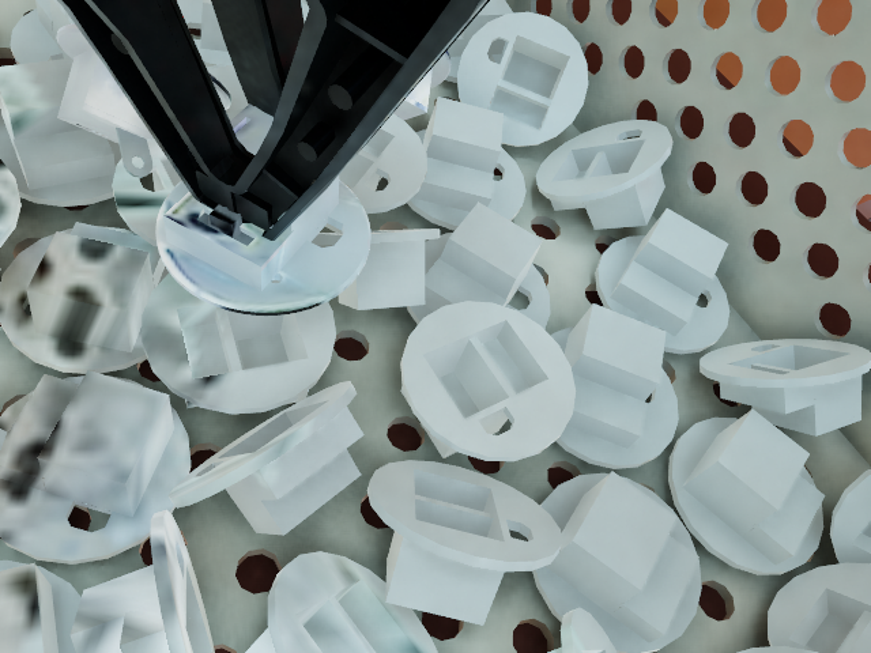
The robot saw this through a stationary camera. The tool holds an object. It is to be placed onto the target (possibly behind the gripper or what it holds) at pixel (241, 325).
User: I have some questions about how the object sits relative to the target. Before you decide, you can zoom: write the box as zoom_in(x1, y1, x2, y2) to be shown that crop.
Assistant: zoom_in(40, 0, 480, 440)
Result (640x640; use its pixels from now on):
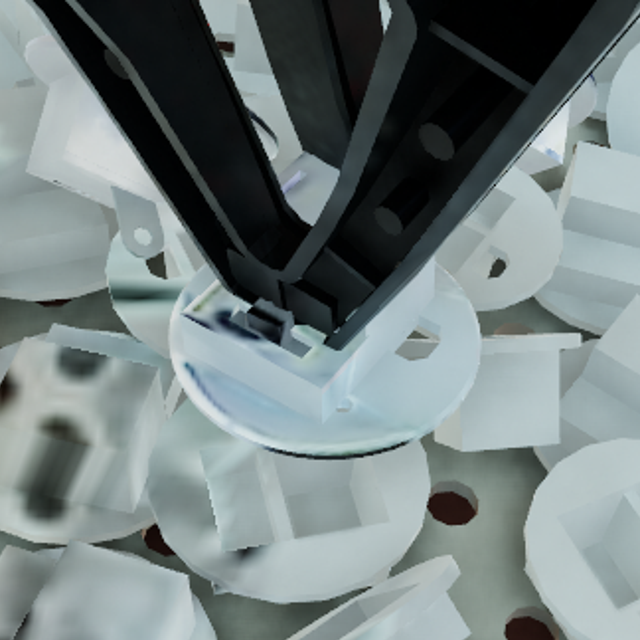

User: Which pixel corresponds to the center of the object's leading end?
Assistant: (329, 346)

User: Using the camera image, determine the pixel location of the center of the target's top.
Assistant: (293, 473)

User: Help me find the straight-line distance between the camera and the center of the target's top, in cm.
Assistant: 14.4 cm

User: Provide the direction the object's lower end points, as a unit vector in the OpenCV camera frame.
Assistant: [-0.17, 0.58, 0.80]

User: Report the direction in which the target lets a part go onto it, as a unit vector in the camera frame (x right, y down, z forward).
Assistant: [-0.24, 0.55, 0.80]

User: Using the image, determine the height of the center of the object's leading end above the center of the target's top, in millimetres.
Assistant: 18.4

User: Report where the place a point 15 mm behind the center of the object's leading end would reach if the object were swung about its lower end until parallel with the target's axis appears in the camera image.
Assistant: (339, 251)

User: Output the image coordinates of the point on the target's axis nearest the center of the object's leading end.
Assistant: (300, 379)

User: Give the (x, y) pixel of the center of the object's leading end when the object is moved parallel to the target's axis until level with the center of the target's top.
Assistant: (319, 441)

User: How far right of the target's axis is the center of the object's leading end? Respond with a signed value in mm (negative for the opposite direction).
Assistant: 2.8

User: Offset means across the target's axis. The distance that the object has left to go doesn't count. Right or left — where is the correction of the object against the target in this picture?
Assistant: Left

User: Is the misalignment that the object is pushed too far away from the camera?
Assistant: Yes

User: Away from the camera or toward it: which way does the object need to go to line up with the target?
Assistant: toward

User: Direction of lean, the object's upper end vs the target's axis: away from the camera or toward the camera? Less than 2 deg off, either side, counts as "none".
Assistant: none
